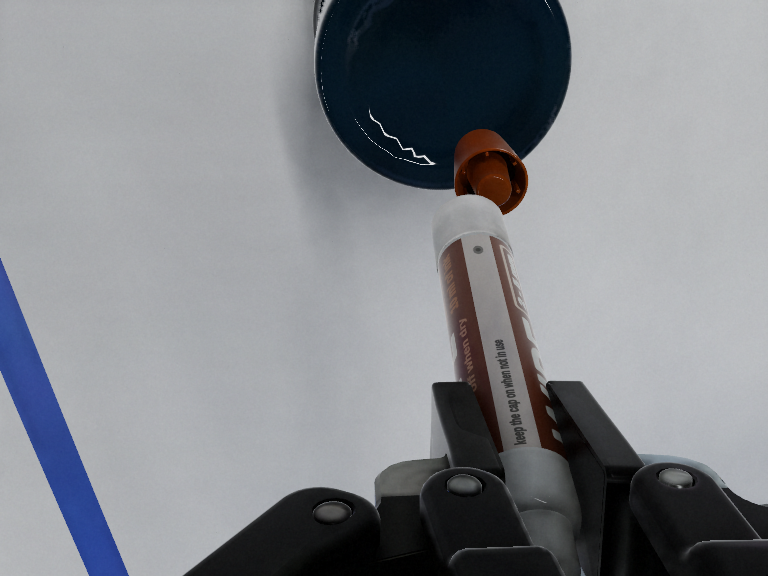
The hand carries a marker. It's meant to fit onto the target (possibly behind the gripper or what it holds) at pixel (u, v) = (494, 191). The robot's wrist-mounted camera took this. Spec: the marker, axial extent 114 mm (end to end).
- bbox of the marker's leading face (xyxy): [430, 194, 503, 255]
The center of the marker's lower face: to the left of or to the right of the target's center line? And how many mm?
left, 8.8 mm
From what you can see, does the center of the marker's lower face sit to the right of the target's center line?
no
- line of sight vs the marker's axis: 34°
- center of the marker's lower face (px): (467, 225)
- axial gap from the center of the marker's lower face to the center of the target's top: 5.9 mm
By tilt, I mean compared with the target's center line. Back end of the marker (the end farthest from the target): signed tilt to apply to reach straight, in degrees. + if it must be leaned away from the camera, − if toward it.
-10°
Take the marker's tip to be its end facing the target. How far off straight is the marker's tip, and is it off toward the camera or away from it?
10°, toward the camera
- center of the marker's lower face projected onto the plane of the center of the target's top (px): (464, 216)
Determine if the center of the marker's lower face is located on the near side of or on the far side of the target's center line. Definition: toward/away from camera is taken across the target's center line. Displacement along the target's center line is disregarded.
far side
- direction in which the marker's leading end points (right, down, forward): [-0.04, -0.60, 0.80]
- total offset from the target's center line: 9.6 mm
